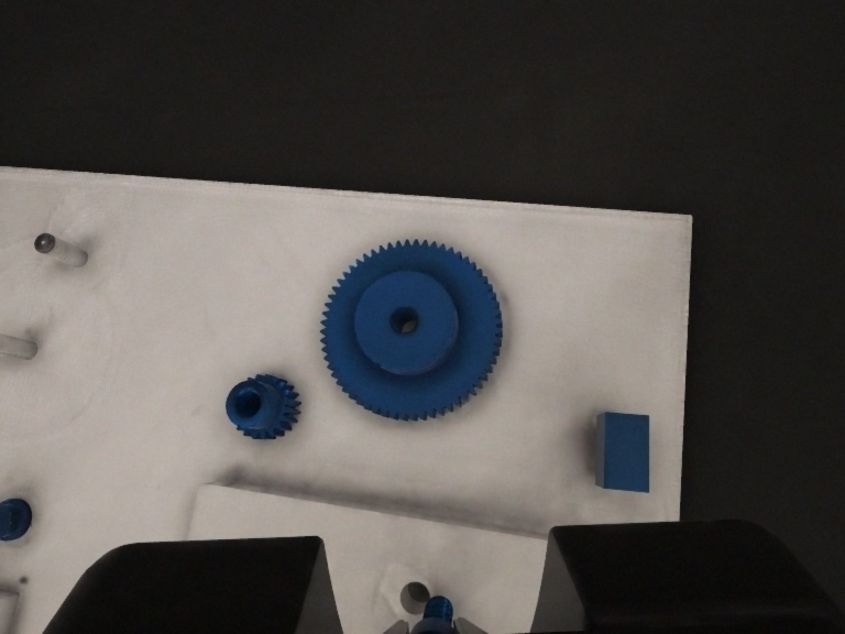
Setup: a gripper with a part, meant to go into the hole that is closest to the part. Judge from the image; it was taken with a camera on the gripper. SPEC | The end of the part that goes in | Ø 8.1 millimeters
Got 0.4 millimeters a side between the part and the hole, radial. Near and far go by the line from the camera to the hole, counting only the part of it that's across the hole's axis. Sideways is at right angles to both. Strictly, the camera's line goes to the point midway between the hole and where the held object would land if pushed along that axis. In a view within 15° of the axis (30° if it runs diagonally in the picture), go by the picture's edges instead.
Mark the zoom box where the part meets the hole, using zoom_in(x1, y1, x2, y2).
zoom_in(340, 484, 490, 634)
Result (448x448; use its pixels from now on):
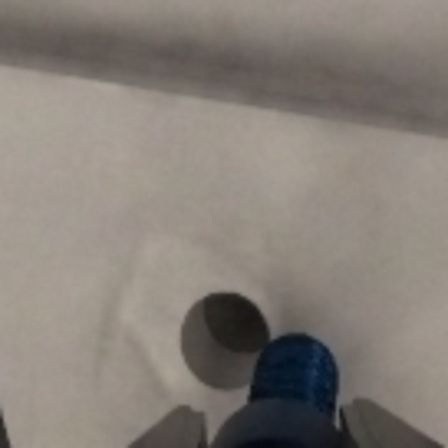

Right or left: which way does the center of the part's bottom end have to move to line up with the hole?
Left

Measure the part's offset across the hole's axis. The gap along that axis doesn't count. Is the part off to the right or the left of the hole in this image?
The right

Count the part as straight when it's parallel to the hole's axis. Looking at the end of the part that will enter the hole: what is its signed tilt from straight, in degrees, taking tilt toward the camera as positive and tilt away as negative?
6°

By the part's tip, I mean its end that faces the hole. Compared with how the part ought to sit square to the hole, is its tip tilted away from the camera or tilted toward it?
Toward it

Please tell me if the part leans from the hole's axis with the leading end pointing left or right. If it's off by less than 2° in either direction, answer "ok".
Left

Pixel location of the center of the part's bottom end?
(296, 374)

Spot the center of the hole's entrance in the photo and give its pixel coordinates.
(224, 340)

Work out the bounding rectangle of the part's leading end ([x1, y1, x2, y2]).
[254, 330, 339, 418]

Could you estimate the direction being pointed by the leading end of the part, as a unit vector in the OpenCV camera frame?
[0.10, 0.09, 0.99]

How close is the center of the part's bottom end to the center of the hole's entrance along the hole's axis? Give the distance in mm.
3.1 mm

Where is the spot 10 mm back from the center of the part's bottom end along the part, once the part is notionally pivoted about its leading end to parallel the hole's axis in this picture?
(284, 403)

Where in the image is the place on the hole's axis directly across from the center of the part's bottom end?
(220, 348)

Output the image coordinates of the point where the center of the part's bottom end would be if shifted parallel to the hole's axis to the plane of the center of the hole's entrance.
(300, 365)
